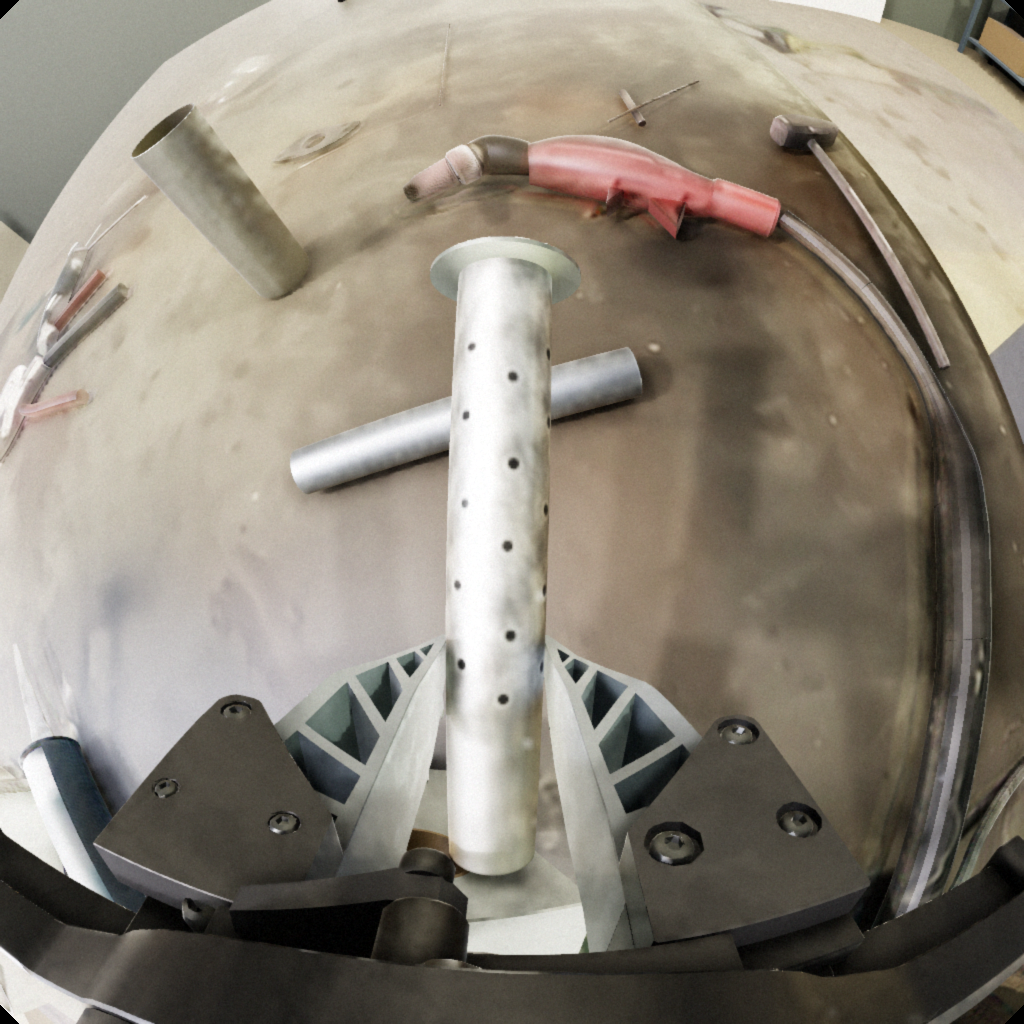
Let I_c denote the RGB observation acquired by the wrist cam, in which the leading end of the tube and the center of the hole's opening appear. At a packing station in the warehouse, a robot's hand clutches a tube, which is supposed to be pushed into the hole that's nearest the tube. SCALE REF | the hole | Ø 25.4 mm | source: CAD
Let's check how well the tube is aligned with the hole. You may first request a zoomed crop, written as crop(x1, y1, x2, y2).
crop(250, 540, 720, 1010)
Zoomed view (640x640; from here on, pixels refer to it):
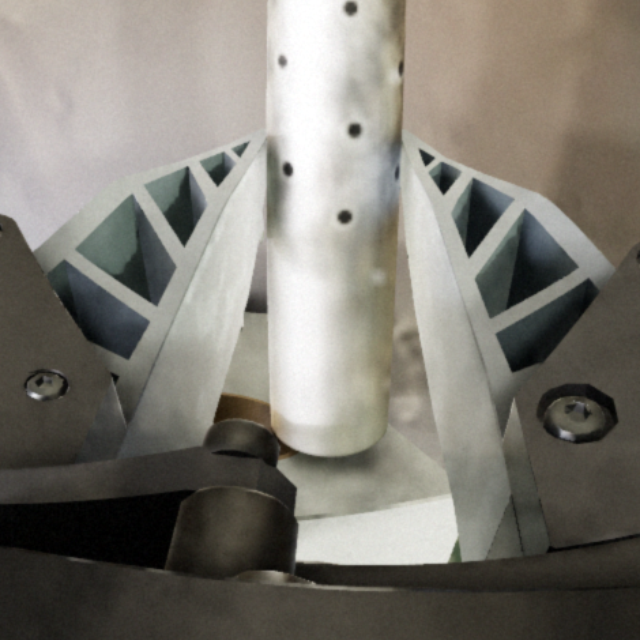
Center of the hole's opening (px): (239, 424)
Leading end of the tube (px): (329, 422)
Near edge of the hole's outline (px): (227, 453)
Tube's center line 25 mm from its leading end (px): (330, 320)
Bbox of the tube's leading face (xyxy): [271, 390, 387, 457]
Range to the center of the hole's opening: 14.4 cm
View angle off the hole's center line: 61 degrees
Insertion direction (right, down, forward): [-0.22, 0.95, -0.20]
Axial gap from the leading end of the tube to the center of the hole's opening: 5 mm
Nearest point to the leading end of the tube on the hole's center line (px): (243, 403)
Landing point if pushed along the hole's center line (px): (323, 442)

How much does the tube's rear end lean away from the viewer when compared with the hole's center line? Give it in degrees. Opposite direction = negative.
-12

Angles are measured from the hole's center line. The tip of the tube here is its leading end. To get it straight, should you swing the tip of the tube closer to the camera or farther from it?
closer

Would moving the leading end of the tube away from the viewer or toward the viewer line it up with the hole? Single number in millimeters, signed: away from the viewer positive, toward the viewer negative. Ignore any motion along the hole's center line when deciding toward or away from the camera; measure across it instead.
-1

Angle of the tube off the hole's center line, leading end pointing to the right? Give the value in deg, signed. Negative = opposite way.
+11

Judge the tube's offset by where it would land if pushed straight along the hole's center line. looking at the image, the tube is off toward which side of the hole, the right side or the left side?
the right side
